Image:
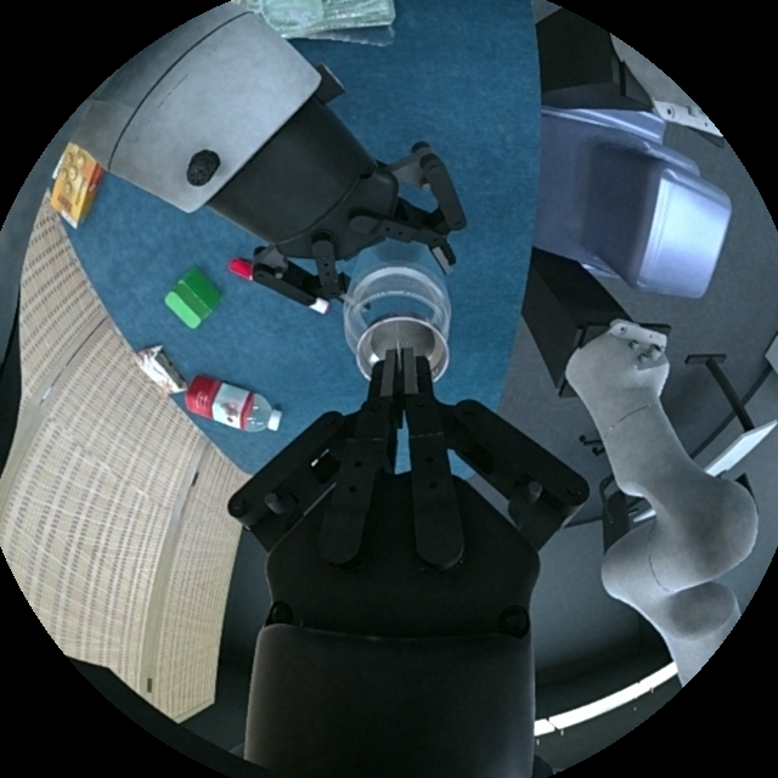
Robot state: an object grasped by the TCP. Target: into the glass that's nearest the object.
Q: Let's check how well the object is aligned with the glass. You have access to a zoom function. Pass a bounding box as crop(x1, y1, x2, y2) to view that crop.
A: crop(320, 240, 490, 410)
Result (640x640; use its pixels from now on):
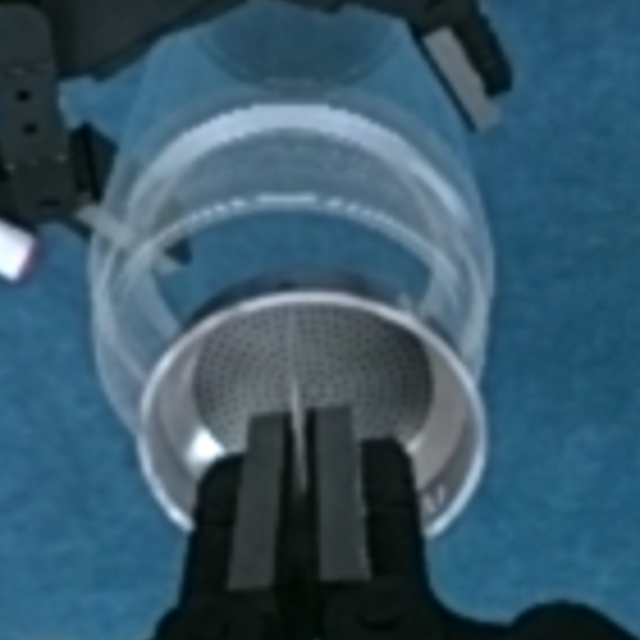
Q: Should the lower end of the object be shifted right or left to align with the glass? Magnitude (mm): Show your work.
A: Leading end at [312, 390], glass at [289, 362]
Gap along the axis ≈ 4.1 mm
Pushed straight in, it lands at [313, 374]
Its miss has a component of 24.2 px right
Scale that way ≈ 6.35 px/mm
Offset = 24.2 / 6.35 = 3.8 mm
So: 3.8 mm left
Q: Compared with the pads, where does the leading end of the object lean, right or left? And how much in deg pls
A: Unclear from this view: somewhere between 31 degrees left and 11 degrees right. I'd look again from closer, or from another side.
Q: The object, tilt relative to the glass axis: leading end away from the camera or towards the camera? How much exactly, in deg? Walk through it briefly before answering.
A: Leading end at [312, 390]
10 mm back along its center line: [311, 428]
If it were straight, that would be at [312, 433]
The difference has a component of 5.0 px towards the camera
At about 5.0 px/mm, that's 5.0 / 5.0 = 1.0 mm
Its tail end leans asin(1.0 / 10) = 6° that way, so its leading end points away from the camera
So: 6 degrees away
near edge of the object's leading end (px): [316, 271]
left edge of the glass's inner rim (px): [113, 360]
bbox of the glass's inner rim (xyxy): [113, 214, 465, 485]
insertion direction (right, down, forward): [0.04, -0.75, 0.66]
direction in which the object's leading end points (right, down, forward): [0.05, -0.68, 0.73]
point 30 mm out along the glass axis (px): [284, 498]
